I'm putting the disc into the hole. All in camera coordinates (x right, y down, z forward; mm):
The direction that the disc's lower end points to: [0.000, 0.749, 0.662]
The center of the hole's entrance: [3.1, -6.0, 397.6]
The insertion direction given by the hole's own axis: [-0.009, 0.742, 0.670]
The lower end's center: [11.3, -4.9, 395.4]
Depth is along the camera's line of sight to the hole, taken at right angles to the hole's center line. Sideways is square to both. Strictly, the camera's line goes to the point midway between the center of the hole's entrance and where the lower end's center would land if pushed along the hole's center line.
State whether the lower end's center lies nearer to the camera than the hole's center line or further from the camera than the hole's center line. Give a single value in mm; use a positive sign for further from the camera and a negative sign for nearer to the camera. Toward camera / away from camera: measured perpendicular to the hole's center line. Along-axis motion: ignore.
-2.2
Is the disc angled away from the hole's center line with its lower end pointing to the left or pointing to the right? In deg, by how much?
1° right
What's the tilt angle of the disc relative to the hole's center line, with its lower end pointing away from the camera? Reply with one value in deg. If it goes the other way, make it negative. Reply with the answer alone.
-1
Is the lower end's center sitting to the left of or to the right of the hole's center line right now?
right
